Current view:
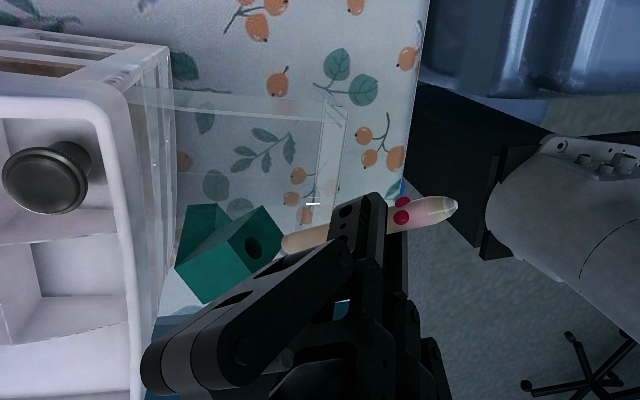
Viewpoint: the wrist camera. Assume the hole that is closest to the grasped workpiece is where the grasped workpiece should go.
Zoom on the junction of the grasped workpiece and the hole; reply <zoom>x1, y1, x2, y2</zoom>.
<zoom>220, 180, 340, 300</zoom>
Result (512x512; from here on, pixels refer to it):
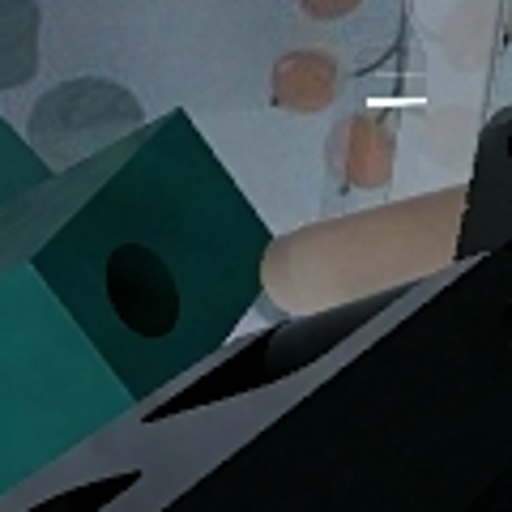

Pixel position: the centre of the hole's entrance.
(143,290)

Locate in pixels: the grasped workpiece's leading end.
(273,278)

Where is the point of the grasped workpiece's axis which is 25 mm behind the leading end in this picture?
(430,240)

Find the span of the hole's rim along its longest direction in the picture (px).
100 px

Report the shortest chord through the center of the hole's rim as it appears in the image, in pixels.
67 px

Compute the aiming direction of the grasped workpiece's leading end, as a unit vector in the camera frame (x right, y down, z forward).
[-0.77, 0.24, 0.59]

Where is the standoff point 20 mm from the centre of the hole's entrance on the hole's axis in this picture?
(260,232)

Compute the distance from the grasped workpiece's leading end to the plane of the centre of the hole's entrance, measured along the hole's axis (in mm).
14.8 mm

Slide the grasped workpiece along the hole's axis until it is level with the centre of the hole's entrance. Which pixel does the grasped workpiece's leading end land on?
(187,318)

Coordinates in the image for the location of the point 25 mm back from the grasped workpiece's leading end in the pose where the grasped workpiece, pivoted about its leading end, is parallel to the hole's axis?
(432,203)

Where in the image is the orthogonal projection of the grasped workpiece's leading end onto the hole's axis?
(229,248)

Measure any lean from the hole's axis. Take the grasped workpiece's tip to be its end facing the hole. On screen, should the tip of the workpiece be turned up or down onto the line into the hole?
down

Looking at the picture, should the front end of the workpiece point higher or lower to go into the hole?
lower

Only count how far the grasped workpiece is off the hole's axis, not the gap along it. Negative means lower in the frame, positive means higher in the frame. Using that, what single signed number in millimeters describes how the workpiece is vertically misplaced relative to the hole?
-5.6 mm

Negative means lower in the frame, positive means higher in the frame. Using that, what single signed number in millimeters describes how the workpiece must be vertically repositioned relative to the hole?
+5.6 mm

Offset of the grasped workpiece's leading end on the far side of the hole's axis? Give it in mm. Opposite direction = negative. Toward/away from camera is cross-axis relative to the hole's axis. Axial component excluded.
5.5

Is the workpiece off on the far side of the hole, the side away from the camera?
Yes

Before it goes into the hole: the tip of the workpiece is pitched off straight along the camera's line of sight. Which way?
Away from the lens

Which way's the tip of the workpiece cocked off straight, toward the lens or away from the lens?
Away
